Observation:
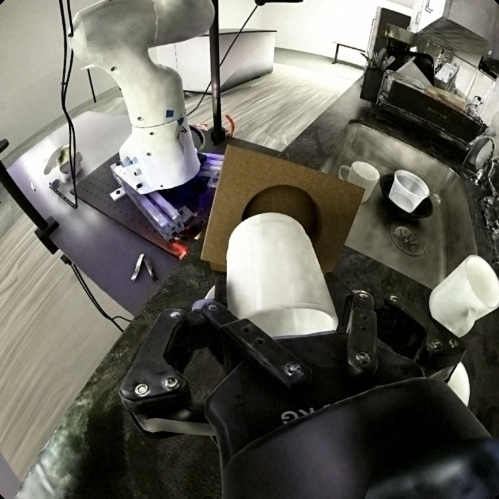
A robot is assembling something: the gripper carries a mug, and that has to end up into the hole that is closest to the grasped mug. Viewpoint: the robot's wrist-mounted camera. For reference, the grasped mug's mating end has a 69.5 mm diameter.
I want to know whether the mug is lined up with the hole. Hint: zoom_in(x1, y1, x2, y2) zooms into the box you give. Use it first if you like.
zoom_in(120, 140, 350, 370)
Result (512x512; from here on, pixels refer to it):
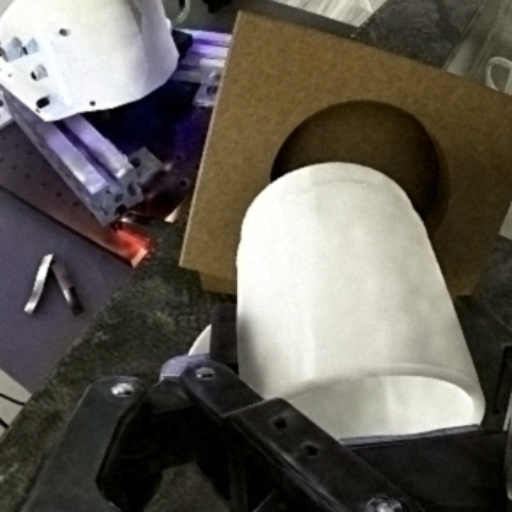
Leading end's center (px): (328, 233)
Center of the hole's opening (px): (361, 191)
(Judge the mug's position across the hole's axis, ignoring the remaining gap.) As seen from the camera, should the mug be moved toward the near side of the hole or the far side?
near
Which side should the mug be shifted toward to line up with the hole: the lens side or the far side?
the lens side
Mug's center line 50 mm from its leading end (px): (347, 337)
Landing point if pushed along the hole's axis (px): (325, 217)
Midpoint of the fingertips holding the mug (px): (344, 319)
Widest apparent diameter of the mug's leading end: 173 px
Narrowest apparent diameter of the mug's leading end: 130 px
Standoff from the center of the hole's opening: 17 mm
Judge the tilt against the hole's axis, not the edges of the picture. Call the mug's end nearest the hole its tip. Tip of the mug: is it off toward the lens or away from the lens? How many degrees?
Toward the lens, 19°
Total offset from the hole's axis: 18 mm
